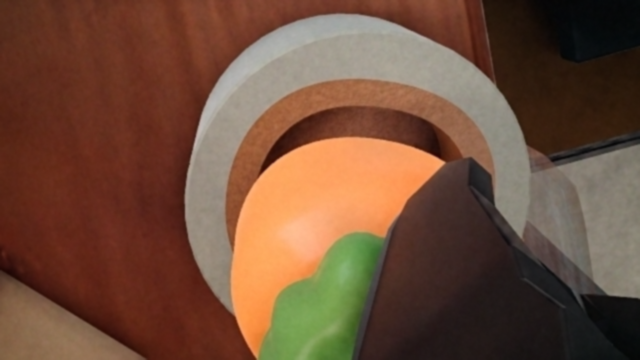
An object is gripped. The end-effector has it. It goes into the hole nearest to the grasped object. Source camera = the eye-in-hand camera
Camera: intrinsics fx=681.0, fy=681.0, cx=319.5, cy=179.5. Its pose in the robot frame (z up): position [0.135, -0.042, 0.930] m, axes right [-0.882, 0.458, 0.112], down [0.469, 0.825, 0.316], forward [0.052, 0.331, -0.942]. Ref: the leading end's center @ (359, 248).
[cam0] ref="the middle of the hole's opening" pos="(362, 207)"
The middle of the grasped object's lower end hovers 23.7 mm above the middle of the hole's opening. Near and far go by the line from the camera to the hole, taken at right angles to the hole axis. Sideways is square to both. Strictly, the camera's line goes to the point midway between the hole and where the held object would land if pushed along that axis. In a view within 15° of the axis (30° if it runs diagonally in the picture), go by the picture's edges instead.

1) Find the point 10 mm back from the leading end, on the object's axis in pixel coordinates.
(364, 278)

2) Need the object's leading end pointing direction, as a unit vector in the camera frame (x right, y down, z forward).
[-0.02, -0.32, 0.95]

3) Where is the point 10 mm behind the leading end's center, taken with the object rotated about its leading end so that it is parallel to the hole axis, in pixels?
(371, 277)

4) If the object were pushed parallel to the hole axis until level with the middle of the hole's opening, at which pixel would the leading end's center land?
(338, 197)

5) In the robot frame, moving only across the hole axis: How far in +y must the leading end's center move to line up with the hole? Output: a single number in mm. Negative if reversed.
4

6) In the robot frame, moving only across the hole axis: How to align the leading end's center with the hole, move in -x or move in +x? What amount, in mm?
3 mm -x

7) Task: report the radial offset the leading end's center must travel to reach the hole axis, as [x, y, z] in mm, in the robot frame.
[-3.1, 4.3, 0.0]

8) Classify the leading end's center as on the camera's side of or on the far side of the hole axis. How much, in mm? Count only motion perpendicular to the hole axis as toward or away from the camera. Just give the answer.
4 mm to the camera's side

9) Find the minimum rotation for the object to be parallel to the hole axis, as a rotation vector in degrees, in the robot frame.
[-2, -5, 0]

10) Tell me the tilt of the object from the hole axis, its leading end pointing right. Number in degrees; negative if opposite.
5.2

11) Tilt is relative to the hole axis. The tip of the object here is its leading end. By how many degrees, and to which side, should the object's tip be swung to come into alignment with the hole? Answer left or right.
5.2 degrees, left
